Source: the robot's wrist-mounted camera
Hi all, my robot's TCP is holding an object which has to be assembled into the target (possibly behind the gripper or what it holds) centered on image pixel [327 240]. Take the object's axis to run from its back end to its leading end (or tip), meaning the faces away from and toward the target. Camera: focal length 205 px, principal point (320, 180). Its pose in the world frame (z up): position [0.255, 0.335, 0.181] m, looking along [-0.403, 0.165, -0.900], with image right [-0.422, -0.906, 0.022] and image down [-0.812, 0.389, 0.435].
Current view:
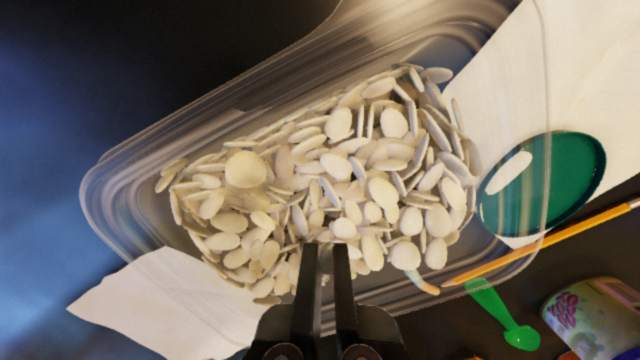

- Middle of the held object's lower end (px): (330, 258)
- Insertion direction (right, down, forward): [-0.02, -0.43, 0.90]
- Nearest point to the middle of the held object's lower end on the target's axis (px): (327, 243)
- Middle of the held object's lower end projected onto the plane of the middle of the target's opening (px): (329, 254)
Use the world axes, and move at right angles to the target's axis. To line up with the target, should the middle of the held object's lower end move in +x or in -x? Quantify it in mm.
+x, 8.6 mm
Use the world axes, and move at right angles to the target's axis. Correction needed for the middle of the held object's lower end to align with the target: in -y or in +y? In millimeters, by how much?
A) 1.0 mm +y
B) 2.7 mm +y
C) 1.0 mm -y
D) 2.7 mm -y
D
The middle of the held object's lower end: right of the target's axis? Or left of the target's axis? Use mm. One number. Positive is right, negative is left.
0.4
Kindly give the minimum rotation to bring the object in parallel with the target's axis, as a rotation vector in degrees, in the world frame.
[1, 5, 0]
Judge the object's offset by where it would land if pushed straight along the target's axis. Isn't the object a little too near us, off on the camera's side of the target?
No
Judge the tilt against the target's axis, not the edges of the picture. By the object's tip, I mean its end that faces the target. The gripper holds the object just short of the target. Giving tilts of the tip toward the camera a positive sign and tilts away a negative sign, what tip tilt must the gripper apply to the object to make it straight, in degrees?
-5°
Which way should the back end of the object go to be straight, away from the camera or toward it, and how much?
Toward the camera, 5 degrees.
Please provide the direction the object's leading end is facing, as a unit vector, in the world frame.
[0.09, -0.02, -1.00]
